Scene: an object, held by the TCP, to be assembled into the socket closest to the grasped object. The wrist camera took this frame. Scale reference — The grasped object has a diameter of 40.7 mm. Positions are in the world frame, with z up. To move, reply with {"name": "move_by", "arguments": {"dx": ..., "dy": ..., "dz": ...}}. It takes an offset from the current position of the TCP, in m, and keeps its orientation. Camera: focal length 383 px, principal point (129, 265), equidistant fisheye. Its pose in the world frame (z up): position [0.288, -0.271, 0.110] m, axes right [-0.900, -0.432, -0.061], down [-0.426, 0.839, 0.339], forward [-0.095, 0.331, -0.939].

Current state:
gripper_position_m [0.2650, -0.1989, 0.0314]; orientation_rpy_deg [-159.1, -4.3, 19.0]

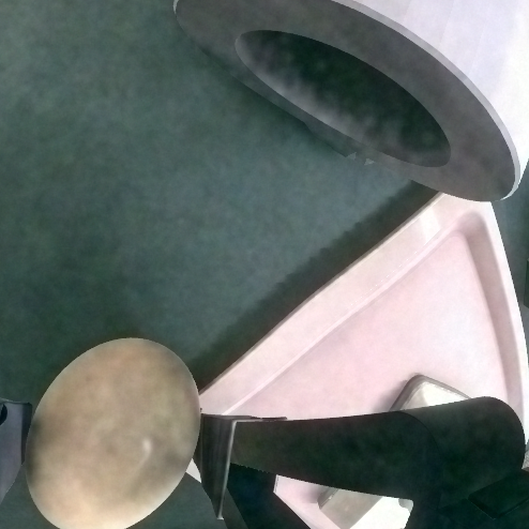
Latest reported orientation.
[-159.1, -4.3, 19.0]
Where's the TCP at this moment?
[0.2650, -0.1989, 0.0314]
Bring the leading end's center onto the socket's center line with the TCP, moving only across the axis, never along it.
{"name": "move_by", "arguments": {"dx": -0.0038, "dy": 0.0000, "dz": 0.0109}}
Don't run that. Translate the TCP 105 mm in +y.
{"name": "move_by", "arguments": {"dx": 0.0000, "dy": 0.1050, "dz": 0.0000}}
